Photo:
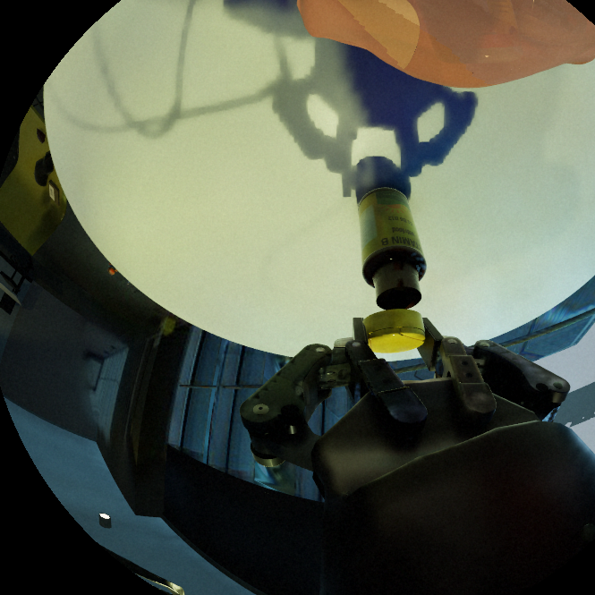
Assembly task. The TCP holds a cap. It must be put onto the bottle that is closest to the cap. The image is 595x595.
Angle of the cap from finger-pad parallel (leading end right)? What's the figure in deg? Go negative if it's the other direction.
-1
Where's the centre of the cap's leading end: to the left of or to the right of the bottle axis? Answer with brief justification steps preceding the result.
Leading end at [392, 321], bottle at [399, 299]
Gap along the axis ≈ 16.7 mm
Pushed straight on, it lands at [390, 299]
Its miss has a component of 8.9 px left
Scale that way ≈ 1.44 px/mm
Offset = 8.9 / 1.44 = 6.2 mm
So: Left
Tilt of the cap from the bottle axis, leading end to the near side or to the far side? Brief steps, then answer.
Leading end at [392, 321]
10 mm back along its center line: [393, 335]
If it were straight, that would be at [393, 335]
The difference has a component of 0.5 px to the far side
At about 0.6 px/mm, that's 0.5 / 0.6 = 0.8 mm
Its back end leans asin(0.8 / 10) = 5° that way, so its leading end points to the near side
So: Near side
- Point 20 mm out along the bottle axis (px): [402, 325]
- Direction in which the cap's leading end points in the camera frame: [-0.01, -0.86, 0.51]
